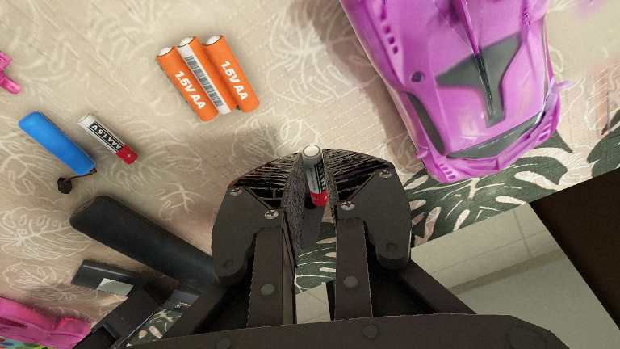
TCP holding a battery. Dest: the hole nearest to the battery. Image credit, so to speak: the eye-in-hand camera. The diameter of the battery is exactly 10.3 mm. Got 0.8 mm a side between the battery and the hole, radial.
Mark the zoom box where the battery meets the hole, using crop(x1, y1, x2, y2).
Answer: crop(270, 140, 370, 240)
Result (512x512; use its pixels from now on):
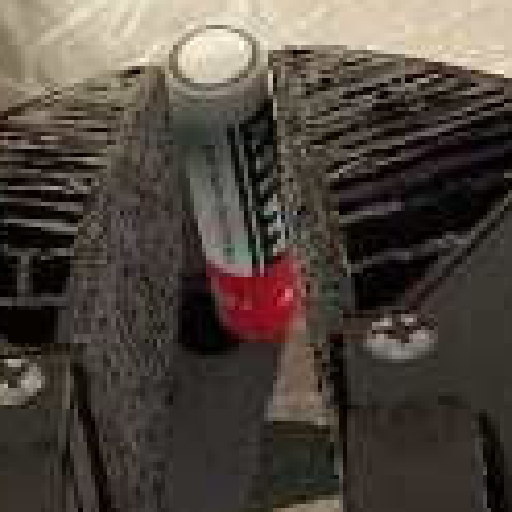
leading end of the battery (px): (261, 309)
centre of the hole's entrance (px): (208, 312)
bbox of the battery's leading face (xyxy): [220, 276, 302, 344]
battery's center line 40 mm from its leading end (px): (218, 85)
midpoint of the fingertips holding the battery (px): (224, 95)
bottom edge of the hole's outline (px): (208, 356)
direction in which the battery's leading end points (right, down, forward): [0.13, 0.63, 0.76]
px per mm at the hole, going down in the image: 7.3
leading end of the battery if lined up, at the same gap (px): (217, 286)
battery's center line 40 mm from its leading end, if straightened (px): (291, 260)
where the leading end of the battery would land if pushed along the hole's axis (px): (247, 332)
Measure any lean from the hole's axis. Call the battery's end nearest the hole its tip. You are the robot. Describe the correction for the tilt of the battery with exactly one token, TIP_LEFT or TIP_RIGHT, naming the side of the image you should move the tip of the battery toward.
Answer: TIP_LEFT
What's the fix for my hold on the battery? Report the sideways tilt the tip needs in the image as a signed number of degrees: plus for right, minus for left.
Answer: -10°
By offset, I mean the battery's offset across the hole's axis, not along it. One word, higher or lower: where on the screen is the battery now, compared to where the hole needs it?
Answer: lower
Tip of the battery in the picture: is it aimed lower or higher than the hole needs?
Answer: lower
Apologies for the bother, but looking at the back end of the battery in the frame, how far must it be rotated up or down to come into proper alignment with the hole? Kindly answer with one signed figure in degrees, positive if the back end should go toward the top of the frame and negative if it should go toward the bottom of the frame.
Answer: -28°
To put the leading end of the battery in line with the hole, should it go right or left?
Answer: left
